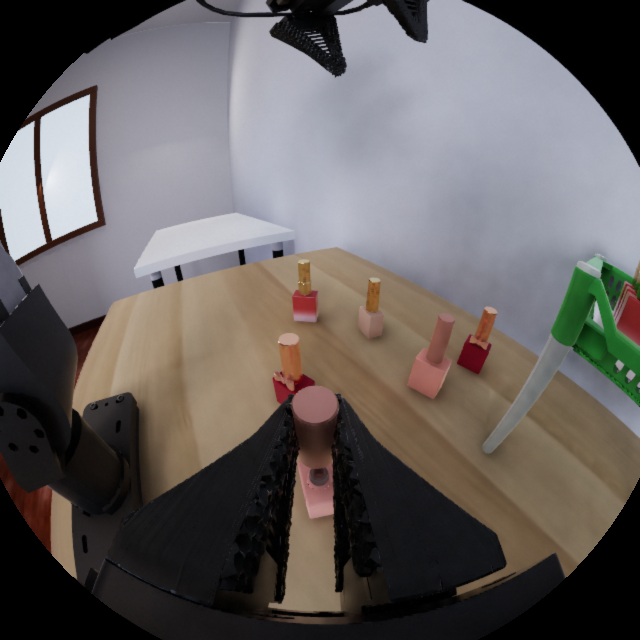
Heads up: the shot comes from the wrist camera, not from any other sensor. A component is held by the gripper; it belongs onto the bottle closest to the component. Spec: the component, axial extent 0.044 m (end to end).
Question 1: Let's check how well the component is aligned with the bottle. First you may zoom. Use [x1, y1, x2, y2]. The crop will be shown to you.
[260, 380, 390, 510]
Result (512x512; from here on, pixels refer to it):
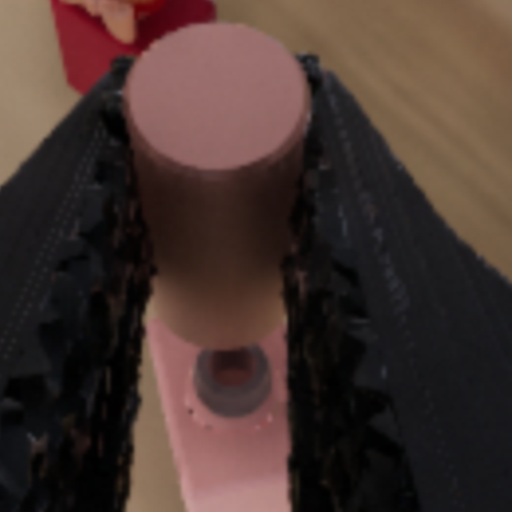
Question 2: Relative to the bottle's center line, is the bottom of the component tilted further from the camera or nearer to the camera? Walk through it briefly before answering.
If it were straight, the component would be seen about 27° from end-on
It's seen about 21° from end-on
Its top leans 27 - 21 = 6° nearer to the camera, so its bottom points further from the camera
=> further
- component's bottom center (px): (221, 283)
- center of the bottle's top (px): (232, 365)
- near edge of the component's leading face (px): (225, 350)
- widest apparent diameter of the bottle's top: 73 px
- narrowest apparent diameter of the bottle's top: 63 px
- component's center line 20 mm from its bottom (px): (219, 215)
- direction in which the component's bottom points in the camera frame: [0.00, 0.78, 0.62]
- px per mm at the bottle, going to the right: 7.2
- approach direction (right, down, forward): [0.01, 0.85, 0.53]
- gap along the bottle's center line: 27.6 mm
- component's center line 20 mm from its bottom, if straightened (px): (216, 196)
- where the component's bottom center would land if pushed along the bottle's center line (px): (226, 367)
